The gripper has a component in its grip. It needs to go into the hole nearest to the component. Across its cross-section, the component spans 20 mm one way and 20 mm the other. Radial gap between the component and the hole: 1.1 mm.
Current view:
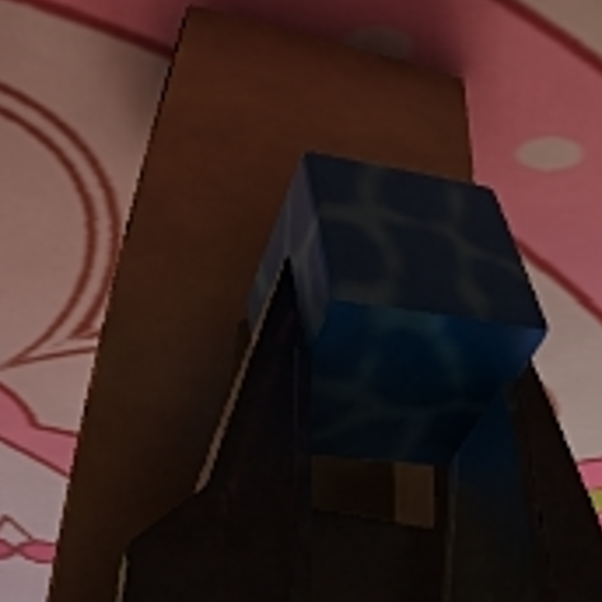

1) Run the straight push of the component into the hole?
No. Swing the component's back end 5° toward the camera, pivoting on its leading end. Twist it 9° clockwise, as seen from its back end. Then slide it straight in.
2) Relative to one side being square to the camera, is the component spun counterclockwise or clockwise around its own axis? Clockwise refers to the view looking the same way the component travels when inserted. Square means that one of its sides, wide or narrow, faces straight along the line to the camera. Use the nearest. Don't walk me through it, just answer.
counterclockwise
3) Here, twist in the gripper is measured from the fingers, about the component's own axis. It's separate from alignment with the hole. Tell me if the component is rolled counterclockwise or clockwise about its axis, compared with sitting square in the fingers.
counterclockwise
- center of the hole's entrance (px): (332, 419)
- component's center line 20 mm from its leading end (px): (424, 234)
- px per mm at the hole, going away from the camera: 7.5
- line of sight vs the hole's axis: 39°
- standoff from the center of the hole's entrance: 6.1 mm
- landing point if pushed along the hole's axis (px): (331, 417)
